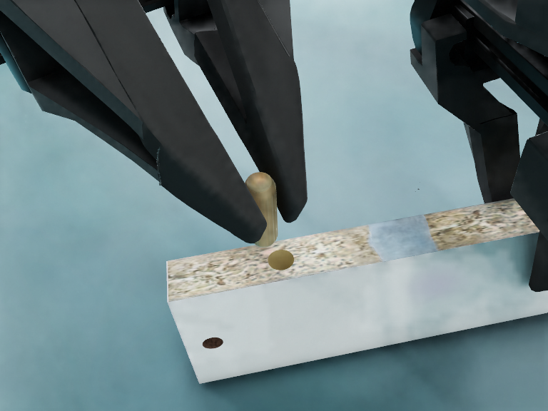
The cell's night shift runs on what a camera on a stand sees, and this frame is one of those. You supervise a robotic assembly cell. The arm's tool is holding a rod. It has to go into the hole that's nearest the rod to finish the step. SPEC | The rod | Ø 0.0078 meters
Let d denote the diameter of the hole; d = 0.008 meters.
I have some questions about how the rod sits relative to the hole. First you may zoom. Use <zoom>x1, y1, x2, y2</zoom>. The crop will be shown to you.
<zoom>140, 100, 370, 330</zoom>
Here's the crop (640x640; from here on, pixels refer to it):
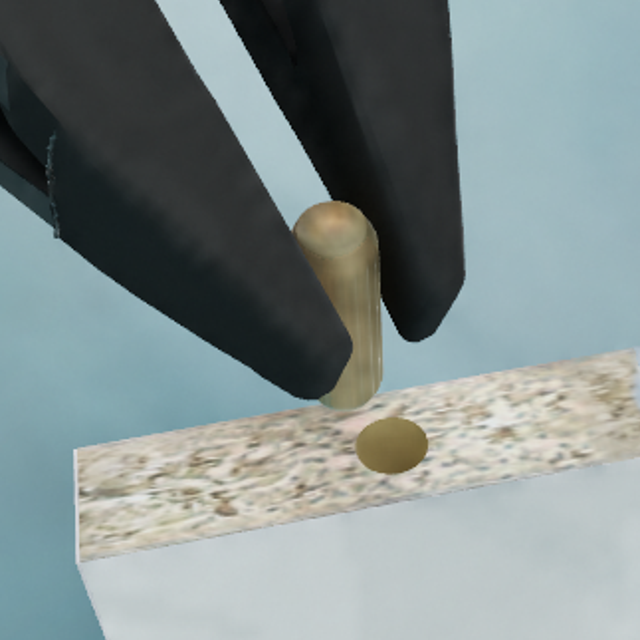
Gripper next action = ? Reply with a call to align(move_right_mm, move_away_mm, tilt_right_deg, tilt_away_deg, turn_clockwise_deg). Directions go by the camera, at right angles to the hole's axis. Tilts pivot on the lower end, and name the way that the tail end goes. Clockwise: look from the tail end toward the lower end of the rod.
align(4.4, 5.0, -1, 10, 0)
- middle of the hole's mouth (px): (391, 445)
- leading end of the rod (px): (344, 385)
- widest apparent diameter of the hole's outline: 74 px
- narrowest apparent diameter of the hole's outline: 57 px
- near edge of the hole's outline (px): (394, 475)
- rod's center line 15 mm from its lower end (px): (337, 297)
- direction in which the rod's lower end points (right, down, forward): [0.03, 0.59, 0.81]
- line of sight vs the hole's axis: 39°
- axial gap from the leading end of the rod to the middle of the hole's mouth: 16.1 mm
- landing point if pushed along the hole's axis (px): (354, 485)
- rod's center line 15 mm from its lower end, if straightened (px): (333, 275)
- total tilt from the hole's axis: 10°
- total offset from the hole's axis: 6.7 mm
